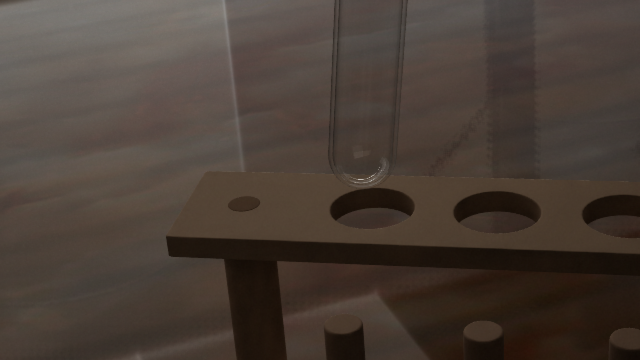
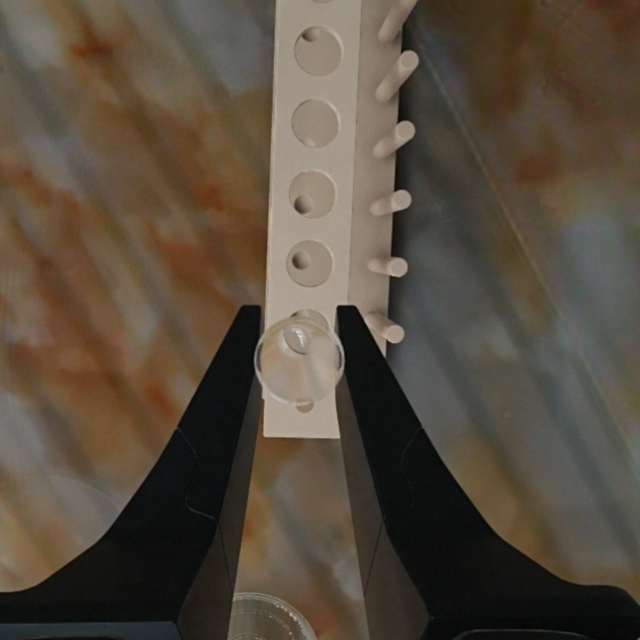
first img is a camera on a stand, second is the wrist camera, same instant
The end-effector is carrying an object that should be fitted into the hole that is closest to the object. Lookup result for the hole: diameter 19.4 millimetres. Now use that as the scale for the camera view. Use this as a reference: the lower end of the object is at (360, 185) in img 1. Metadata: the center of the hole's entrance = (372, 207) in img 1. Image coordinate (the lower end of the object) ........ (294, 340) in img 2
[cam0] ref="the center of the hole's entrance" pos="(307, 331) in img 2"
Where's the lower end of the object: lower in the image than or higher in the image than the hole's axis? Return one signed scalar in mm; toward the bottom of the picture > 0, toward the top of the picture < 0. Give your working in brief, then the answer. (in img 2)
Leading end at (294, 340), hole at (307, 331)
Gap along the axis ≈ 2.8 mm
Pushed straight in, it lands at (294, 339)
Its miss has a component of 7.7 px toward the bottom of the picture
Scale that way ≈ 2.36 px/mm
Offset = 7.7 / 2.36 = 3.3 mm
Answer: +3.3
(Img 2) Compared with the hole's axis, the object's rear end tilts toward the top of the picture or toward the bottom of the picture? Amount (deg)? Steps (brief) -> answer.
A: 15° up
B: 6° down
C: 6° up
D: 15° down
Leading end at (294, 340)
50 mm back along its center line: (295, 343)
If it were straight, that would be at (300, 358)
The difference has a component of 14.8 px toward the top of the picture
At about 2.83 px/mm, that's 14.8 / 2.83 = 5.2 mm
Its rear end leans asin(5.2 / 50) = 6° that way, so its leading end points toward the bottom of the picture
Answer: C
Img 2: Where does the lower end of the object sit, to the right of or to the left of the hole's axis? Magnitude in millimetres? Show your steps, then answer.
Leading end at (294, 340), hole at (307, 331)
Gap along the axis ≈ 2.8 mm
Pushed straight in, it lands at (294, 339)
Its miss has a component of 13.4 px to the left
Scale that way ≈ 2.37 px/mm
Offset = 13.4 / 2.37 = 5.7 mm
Answer: left, 5.7 mm
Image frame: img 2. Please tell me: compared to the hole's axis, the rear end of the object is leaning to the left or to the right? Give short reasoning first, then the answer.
Leading end at (294, 340)
50 mm back along its center line: (295, 343)
If it were straight, that would be at (300, 358)
The difference has a component of 5.0 px to the left
At about 2.86 px/mm, that's 5.0 / 2.86 = 1.7 mm
Its rear end leans asin(1.7 / 50) = 2° that way, so its leading end points to the right
Answer: left
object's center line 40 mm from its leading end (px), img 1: (369, 23)
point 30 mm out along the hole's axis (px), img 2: (312, 340)
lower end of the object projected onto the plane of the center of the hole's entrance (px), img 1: (361, 196)
